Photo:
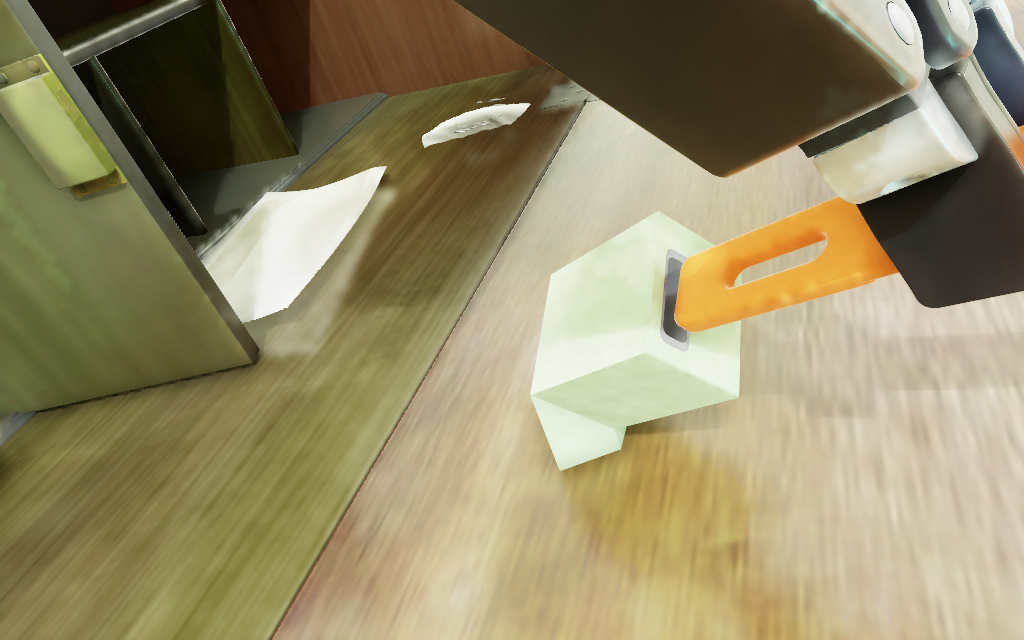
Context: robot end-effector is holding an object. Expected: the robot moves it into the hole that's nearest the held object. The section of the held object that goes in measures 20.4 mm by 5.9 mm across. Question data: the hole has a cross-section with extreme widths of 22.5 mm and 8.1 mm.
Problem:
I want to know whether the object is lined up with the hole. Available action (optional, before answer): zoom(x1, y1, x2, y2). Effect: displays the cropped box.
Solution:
zoom(590, 200, 910, 520)
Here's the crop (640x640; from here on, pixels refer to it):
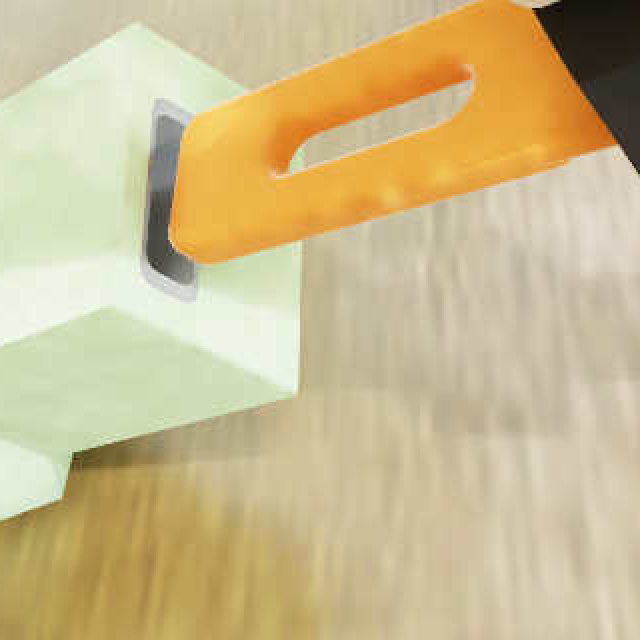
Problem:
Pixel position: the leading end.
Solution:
(185, 194)
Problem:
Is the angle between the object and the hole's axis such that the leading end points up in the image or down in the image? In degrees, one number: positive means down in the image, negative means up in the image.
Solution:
-3
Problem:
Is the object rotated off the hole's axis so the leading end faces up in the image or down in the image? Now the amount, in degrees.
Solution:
up, 3°
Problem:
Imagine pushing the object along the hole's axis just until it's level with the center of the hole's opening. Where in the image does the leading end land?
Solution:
(176, 198)
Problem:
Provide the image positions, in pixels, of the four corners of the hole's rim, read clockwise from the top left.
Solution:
(157, 109), (202, 135), (193, 290), (145, 266)
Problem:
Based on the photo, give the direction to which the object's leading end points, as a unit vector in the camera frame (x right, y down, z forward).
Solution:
[-0.55, 0.24, 0.80]
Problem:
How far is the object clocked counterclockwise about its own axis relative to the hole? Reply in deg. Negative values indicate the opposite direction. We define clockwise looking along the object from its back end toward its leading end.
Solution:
-1
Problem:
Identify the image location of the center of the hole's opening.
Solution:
(175, 198)
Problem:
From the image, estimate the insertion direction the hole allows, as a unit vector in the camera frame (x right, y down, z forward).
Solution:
[-0.54, 0.30, 0.79]
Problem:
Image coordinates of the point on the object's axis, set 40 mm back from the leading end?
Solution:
(484, 89)
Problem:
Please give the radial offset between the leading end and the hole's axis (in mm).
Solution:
0.2 mm
